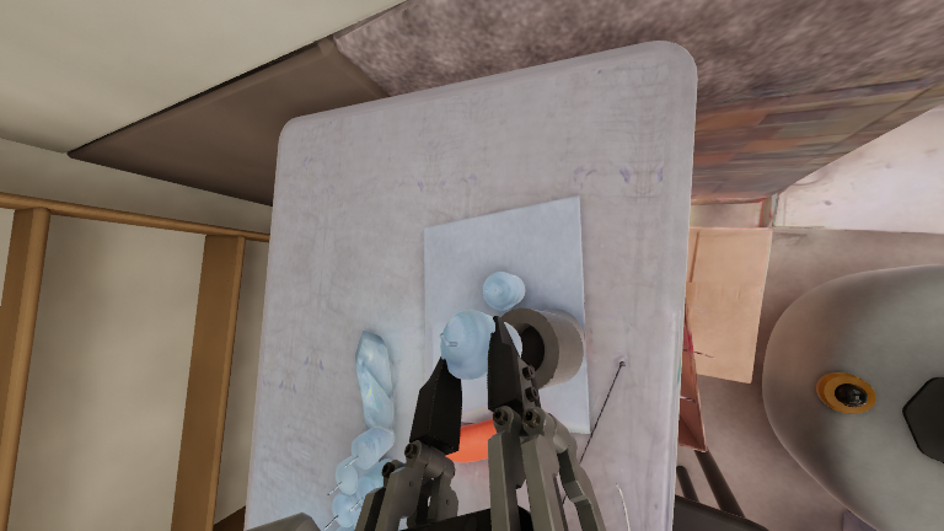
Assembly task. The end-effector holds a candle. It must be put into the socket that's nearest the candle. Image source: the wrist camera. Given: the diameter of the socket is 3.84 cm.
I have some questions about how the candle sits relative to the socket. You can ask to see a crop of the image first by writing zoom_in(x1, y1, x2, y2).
zoom_in(380, 240, 630, 490)
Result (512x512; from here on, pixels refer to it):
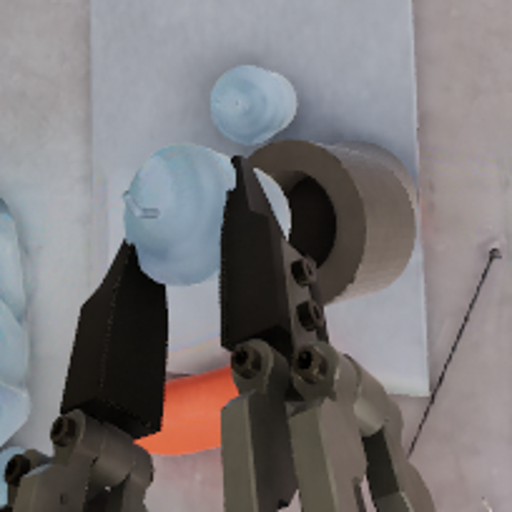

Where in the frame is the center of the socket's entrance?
(288, 221)

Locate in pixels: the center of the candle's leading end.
(245, 219)

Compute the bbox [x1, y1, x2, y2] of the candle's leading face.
[202, 168, 292, 273]

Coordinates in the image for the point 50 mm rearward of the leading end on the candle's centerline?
(155, 209)

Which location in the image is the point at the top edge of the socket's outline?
(285, 169)

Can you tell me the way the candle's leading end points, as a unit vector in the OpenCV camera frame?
[0.54, 0.29, 0.79]

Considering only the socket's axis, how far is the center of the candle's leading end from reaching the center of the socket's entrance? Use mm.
33 mm

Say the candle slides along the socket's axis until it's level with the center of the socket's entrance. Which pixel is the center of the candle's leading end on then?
(294, 218)

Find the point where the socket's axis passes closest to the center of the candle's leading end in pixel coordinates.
(238, 222)

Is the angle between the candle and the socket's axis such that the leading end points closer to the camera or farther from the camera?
Farther

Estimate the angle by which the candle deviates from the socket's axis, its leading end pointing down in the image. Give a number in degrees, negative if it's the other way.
+3

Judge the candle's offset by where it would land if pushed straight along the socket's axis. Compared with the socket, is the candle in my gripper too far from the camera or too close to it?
It's too close to the camera.

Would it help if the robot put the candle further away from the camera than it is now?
Yes
